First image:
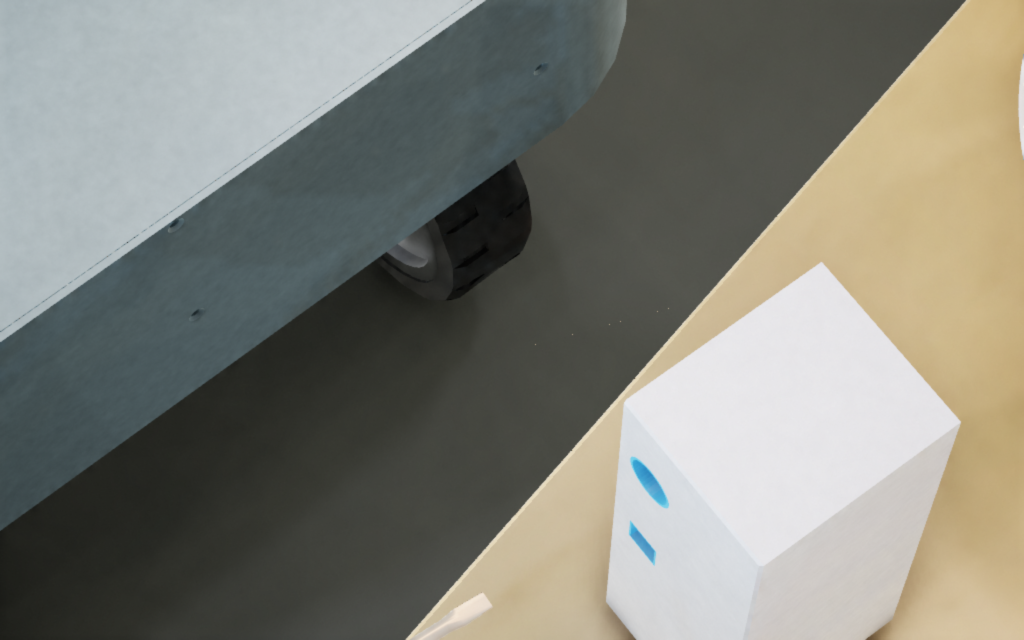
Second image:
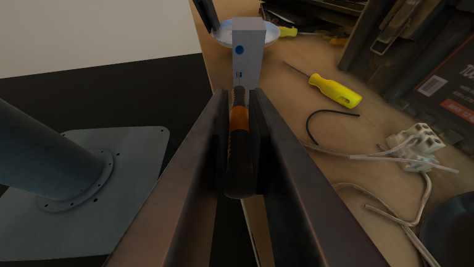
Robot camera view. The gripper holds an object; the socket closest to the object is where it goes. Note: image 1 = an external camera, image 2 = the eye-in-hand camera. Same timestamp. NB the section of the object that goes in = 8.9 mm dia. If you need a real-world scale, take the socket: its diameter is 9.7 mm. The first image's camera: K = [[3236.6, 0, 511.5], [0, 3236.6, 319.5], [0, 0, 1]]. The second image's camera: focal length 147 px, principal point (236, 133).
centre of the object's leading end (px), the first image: (487, 599)
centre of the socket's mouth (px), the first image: (649, 482)
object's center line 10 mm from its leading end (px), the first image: (441, 629)
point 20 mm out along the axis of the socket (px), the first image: (559, 547)
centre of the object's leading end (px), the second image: (238, 72)
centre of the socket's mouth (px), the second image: (239, 50)
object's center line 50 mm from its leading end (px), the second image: (239, 96)
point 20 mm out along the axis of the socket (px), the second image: (240, 58)
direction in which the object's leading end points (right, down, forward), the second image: [0.00, -0.71, 0.70]
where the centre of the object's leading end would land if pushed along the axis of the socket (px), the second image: (237, 57)
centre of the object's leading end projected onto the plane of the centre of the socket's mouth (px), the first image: (640, 490)
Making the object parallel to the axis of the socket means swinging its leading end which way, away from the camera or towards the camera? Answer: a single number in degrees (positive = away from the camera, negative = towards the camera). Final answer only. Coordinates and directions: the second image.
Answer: -7.2
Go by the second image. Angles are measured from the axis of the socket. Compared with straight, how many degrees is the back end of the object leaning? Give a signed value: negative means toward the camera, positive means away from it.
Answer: -7.2°
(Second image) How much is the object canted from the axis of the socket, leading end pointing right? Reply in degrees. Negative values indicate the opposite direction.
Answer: 0.6
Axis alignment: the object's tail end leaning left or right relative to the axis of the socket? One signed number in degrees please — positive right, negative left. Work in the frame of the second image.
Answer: -0.6
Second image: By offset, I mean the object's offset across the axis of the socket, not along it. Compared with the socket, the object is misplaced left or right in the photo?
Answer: Left
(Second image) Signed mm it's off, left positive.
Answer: 2.7 mm
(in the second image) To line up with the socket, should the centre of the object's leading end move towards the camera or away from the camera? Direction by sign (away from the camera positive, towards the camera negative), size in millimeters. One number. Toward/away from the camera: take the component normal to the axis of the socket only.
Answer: -8.1
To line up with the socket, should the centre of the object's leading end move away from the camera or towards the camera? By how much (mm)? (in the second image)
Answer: towards, 8.1 mm
